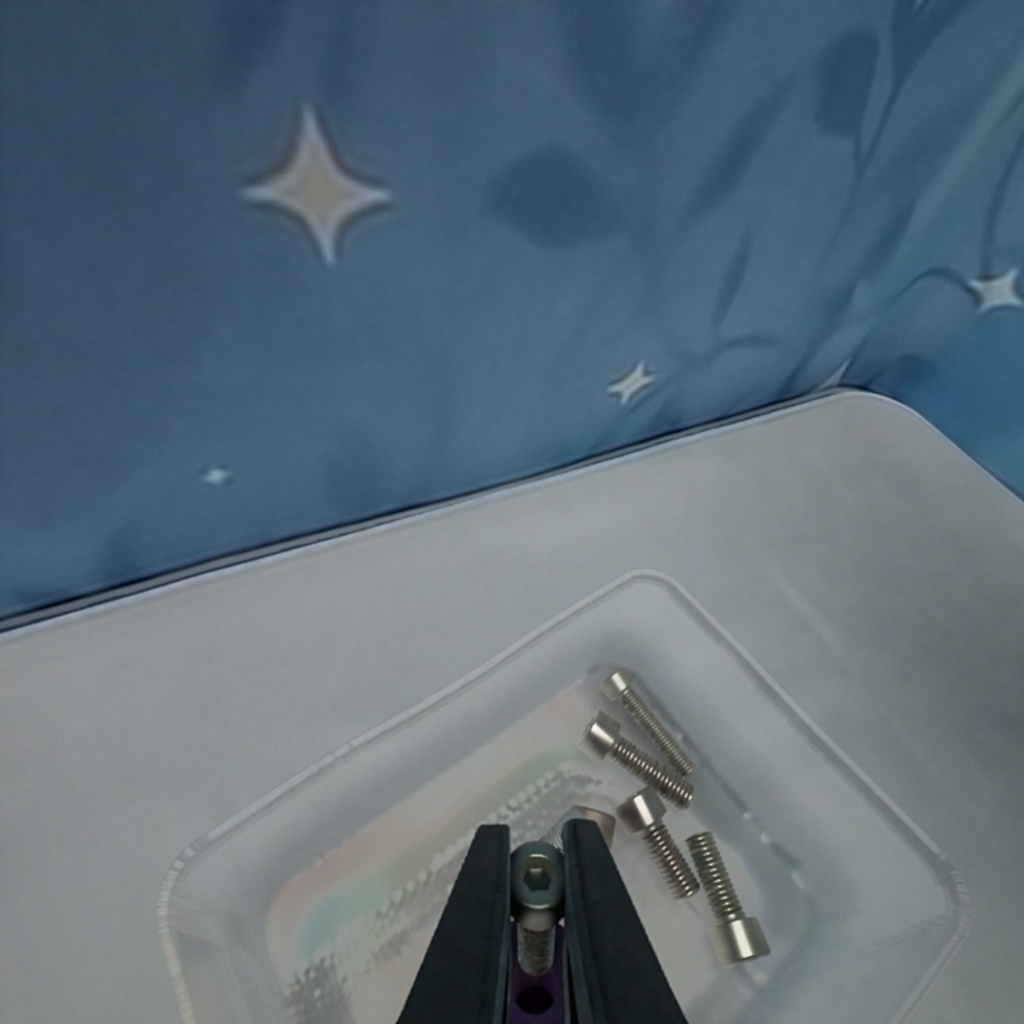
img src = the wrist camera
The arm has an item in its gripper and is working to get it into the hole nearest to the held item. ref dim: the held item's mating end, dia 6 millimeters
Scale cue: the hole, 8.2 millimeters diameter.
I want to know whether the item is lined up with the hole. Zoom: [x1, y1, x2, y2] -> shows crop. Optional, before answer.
[400, 824, 600, 1024]
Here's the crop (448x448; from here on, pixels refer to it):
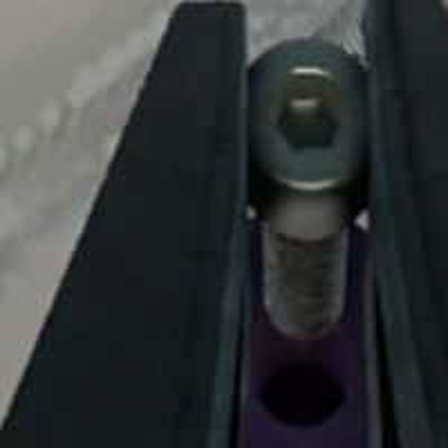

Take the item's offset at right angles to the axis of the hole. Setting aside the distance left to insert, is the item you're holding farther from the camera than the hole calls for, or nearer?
Farther

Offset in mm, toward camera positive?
-1.9 mm

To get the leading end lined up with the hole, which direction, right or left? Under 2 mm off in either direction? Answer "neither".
neither

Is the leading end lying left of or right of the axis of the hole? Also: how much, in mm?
0.3 mm right

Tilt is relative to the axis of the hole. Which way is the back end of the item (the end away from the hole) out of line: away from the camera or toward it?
Away from the camera

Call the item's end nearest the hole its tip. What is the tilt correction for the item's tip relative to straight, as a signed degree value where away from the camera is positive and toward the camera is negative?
+5°

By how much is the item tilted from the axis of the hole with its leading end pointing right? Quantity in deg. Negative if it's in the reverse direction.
-1

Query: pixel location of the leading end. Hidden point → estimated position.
(303, 297)

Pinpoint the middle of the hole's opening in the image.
(300, 359)

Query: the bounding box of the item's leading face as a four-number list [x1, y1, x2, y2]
[264, 252, 343, 344]

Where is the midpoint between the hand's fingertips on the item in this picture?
(305, 51)

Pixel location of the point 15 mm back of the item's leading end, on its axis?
(305, 200)

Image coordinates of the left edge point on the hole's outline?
(247, 359)

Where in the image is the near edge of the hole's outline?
(302, 427)

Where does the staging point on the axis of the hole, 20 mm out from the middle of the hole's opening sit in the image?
(298, 265)

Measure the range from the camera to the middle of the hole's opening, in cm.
13.1 cm

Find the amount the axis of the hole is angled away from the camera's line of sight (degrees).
15

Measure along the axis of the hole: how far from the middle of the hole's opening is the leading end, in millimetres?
Can't tell exactly from nearly end-on: probably 0 to 10 mm. A look from the side would help.

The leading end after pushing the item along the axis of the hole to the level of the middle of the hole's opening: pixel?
(304, 329)

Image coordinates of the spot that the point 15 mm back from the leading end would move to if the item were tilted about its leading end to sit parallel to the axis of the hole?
(302, 220)
